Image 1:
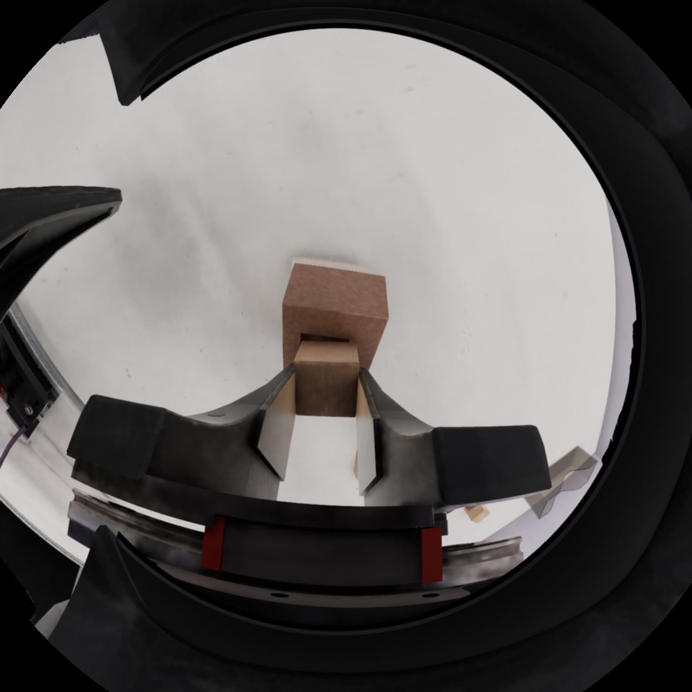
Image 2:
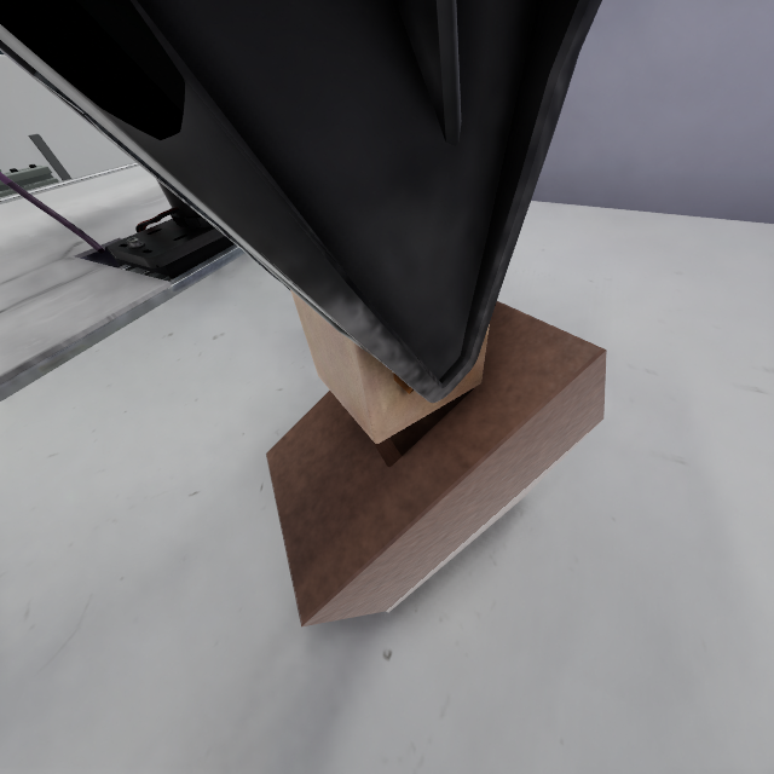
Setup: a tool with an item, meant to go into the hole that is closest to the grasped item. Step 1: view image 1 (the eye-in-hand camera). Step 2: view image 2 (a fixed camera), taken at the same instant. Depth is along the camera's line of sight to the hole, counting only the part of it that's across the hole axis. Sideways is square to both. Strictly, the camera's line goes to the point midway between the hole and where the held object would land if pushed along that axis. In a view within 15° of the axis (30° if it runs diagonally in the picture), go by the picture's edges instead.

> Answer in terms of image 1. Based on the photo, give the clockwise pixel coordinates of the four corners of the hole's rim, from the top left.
[297, 332], [354, 340], [345, 372], [296, 365]

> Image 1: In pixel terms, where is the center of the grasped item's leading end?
[328, 366]

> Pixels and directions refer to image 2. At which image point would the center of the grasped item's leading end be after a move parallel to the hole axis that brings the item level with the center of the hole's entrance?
[411, 395]

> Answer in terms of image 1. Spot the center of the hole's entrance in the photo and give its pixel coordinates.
[323, 353]

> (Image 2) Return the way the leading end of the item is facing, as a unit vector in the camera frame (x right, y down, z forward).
[0.10, 0.77, 0.62]

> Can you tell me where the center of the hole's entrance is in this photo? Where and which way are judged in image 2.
[402, 389]

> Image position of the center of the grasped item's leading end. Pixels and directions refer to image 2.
[394, 380]

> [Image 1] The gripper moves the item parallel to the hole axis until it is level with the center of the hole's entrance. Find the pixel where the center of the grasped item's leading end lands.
[329, 354]

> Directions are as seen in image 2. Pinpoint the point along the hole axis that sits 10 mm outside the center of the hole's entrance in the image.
[384, 371]

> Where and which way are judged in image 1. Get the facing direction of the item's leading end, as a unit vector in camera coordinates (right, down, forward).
[-0.01, -0.33, 0.94]

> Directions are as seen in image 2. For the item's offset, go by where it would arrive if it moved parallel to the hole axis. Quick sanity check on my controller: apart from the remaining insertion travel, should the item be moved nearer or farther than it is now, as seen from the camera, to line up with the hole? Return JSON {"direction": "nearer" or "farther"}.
{"direction": "farther"}

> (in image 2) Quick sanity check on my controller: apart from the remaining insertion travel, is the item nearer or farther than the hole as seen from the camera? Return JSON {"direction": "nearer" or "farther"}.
{"direction": "nearer"}

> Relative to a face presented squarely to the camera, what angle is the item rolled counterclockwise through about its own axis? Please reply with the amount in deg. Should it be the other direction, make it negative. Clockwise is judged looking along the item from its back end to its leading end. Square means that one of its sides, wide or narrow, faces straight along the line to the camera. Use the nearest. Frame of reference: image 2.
31

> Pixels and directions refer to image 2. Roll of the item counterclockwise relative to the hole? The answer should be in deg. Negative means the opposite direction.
7

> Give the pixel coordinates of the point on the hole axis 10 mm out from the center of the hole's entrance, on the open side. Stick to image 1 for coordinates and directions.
[321, 367]
